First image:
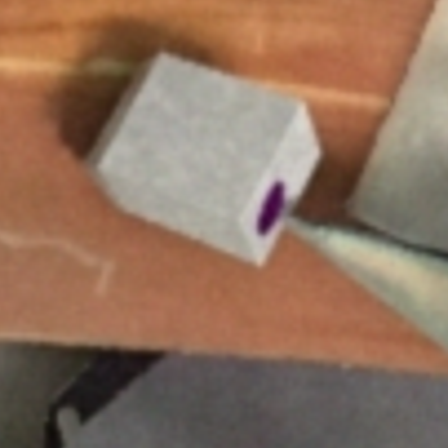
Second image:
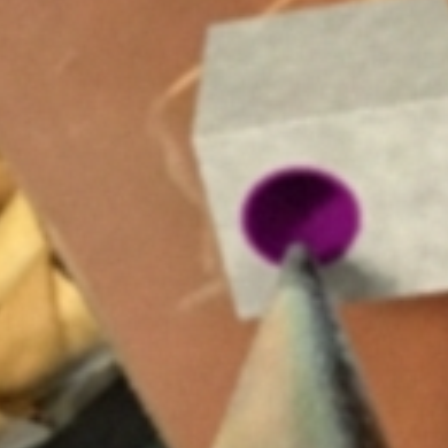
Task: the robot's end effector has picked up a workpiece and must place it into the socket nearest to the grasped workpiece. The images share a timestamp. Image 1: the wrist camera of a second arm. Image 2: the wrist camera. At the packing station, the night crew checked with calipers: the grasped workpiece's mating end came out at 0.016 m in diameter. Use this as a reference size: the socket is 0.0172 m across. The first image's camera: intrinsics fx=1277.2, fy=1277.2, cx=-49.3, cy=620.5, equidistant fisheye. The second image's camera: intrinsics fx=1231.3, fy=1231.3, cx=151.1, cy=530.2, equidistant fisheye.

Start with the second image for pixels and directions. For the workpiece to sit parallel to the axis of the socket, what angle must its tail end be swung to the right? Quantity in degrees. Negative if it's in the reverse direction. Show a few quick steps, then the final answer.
Leading end at (299, 246)
30 mm back along its center line: (302, 369)
If it were straight, that would be at (300, 354)
The difference has a component of 1.6 px to the right
At about 7.06 px/mm, that's 1.6 / 7.06 = 0.2 mm
Its tail end leans asin(0.2 / 30) = 0° that way
So: 0

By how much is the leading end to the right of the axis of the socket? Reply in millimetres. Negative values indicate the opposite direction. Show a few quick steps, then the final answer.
Leading end at (299, 246), socket at (300, 219)
Gap along the axis ≈ 4.1 mm
Pushed straight in, it lands at (299, 233)
Its miss has a component of 2.0 px to the left
Scale that way ≈ 6.15 px/mm
Offset = 2.0 / 6.15 = 0.3 mm
So: -0.3

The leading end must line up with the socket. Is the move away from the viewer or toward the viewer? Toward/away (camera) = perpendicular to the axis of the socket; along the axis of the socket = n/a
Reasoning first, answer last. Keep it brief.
The second image: leading end at (299, 246), socket at (300, 219)
The first image: leading end at (283, 218), socket at (271, 208)
Let g be the gap along the axis, d the offset away from the second image's camera, and s the offset to the right in the second image
s ≈ -0.3 mm
In the second image it looks 4.3 mm out along the axis: 0.49 g + 0.87 d = 4.3
In the first image it looks 4.6 mm out along the axis: 0.94 g + 0.29 d + 0.15 s = 4.6
Solving: g = 4.1 mm, d = 2.6 mm
So: Toward

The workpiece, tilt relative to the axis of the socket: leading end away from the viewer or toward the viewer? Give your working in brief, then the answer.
If it were straight, the workpiece would be seen about 31° from end-on
It's seen about 36° from end-on
Its tail end leans 36 - 31 = 5° away from the viewer, so its leading end points toward the viewer
So: Toward
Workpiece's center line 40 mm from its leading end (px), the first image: (397, 271)
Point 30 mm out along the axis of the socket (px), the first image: (356, 243)
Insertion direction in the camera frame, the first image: [-0.79, -0.47, 0.41]
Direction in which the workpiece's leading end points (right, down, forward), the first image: [-0.82, -0.48, 0.32]
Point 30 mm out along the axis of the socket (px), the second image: (302, 323)
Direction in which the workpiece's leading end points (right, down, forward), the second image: [0.07, -0.76, 0.65]
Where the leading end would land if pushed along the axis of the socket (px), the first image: (271, 213)

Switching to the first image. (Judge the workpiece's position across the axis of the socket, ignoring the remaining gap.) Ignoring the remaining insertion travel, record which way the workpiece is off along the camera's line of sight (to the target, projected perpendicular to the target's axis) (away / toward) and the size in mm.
Away, 2.1 mm

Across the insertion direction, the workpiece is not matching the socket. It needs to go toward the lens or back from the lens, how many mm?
Toward the lens, 2.1 mm.
